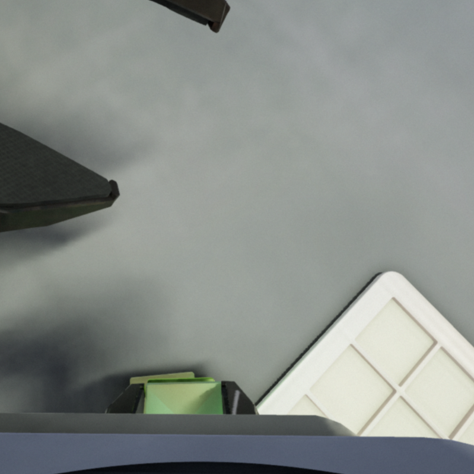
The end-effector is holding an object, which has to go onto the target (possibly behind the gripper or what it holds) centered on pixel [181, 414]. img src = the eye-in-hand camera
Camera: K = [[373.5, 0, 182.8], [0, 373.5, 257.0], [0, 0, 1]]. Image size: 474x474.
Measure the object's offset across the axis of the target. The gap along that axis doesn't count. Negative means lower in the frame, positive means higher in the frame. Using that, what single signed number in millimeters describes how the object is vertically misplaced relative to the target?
+1.4 mm

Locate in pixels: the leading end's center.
[183, 420]

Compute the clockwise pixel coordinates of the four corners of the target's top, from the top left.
[147, 379], [214, 377], [216, 450], [146, 453]

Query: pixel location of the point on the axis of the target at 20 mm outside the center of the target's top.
[187, 427]

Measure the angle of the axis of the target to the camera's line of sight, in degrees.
12.9 deg

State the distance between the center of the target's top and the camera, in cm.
15.8 cm

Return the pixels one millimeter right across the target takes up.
2.6

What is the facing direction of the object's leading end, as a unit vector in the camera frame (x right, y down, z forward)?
[-0.14, 0.09, 0.99]

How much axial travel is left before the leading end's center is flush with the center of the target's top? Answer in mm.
Can't tell exactly when looking along the axis: about 12 to 29 mm. A side view would help.

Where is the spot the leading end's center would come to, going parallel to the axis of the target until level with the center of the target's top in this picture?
[179, 411]

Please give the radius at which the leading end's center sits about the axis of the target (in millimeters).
1.6 mm
